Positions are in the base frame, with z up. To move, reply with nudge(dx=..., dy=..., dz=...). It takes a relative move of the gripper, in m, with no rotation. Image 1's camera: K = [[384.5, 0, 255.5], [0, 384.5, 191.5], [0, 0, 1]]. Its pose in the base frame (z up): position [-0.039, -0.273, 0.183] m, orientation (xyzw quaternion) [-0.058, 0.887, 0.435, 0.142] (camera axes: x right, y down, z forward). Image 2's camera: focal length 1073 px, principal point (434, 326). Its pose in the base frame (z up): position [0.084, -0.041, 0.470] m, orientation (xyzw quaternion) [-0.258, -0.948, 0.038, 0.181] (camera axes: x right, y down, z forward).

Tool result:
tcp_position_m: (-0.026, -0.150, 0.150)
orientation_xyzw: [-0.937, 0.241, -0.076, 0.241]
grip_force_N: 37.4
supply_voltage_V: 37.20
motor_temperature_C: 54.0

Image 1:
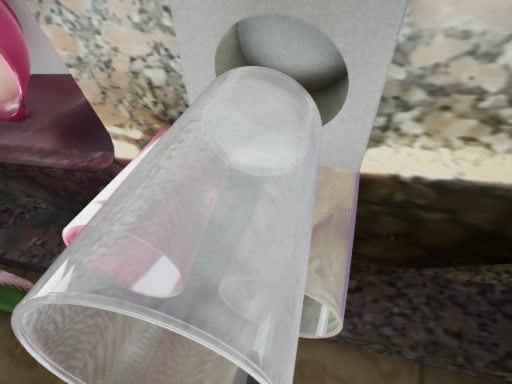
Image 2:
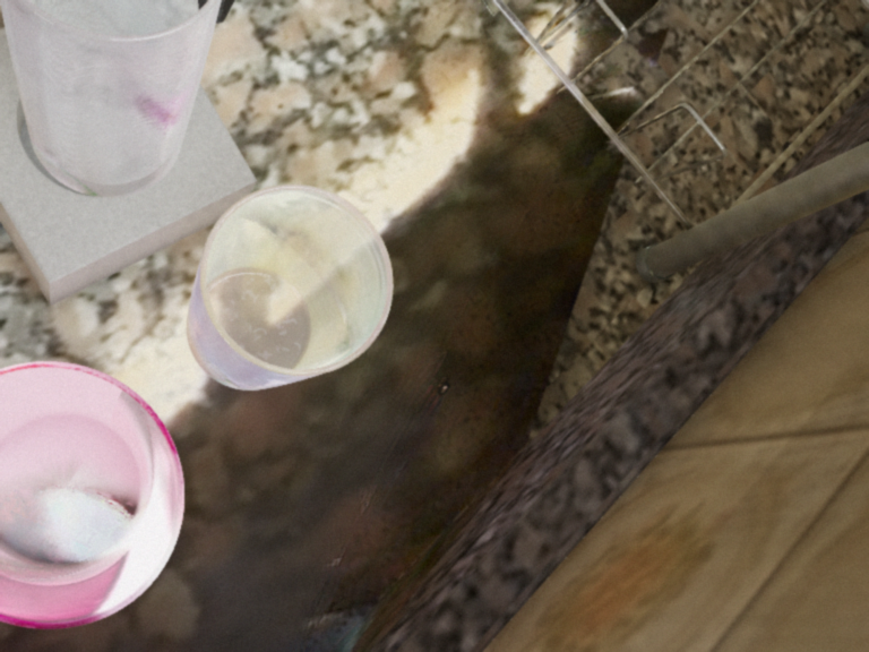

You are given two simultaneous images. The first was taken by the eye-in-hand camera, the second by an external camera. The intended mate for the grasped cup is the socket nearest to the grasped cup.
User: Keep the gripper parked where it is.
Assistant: nudge(dx=0.000, dy=0.000, dz=0.000)
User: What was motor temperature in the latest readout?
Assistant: 54.0 C
